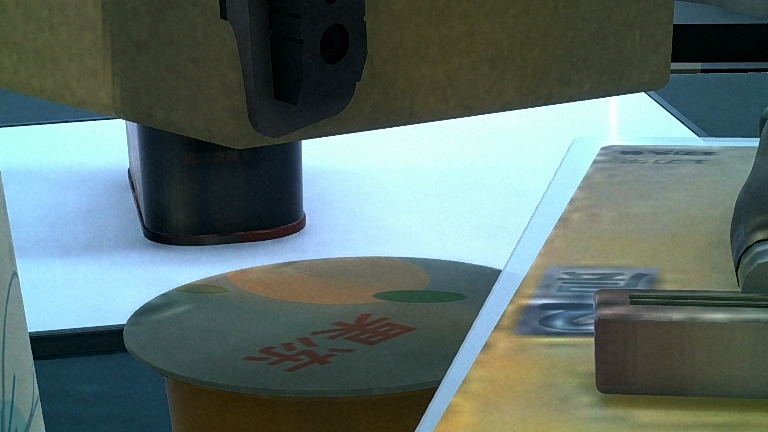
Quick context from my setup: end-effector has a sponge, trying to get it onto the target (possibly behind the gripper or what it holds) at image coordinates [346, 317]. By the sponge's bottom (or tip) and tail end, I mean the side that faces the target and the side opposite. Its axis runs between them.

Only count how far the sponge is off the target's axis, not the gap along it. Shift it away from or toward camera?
Away

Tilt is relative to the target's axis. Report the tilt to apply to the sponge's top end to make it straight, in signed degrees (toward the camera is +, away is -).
+3°

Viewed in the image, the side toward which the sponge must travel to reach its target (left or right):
Right

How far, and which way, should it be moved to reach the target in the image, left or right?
2.0 mm right

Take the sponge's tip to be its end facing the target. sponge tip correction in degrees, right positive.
6
